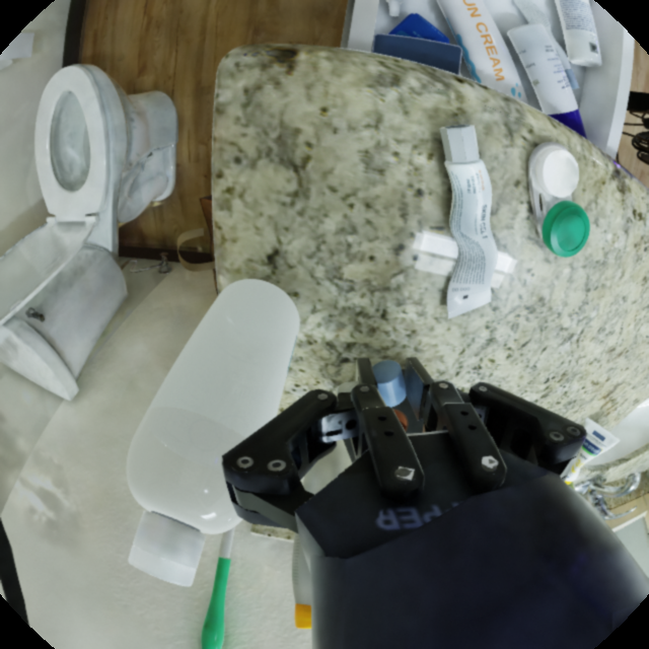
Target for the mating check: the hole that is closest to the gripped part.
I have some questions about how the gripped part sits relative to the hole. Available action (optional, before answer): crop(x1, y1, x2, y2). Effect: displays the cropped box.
crop(350, 350, 460, 460)
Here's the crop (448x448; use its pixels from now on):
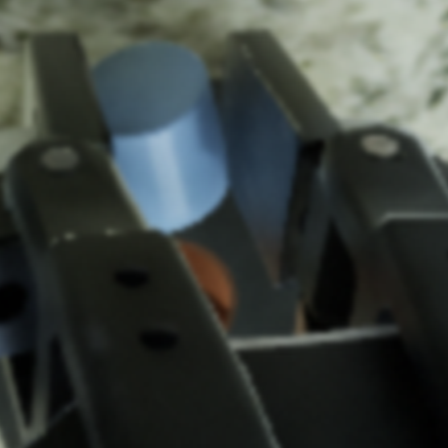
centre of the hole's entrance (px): (160, 304)
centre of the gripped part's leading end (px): (163, 182)
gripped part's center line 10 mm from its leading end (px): (151, 135)
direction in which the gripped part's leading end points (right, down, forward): [0.32, 0.83, 0.46]
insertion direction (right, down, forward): [0.29, 0.77, 0.57]
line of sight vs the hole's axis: 32°
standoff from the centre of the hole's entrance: 17.1 mm
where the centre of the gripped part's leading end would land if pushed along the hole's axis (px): (176, 245)
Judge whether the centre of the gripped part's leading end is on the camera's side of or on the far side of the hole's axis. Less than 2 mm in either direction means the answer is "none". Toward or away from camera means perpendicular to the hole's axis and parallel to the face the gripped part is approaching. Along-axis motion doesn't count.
far side
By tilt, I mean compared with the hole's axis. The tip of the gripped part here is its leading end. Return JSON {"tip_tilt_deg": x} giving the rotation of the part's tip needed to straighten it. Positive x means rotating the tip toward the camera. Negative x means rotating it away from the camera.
{"tip_tilt_deg": -7}
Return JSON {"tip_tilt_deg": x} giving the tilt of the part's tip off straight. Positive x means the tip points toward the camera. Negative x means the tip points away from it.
{"tip_tilt_deg": 7}
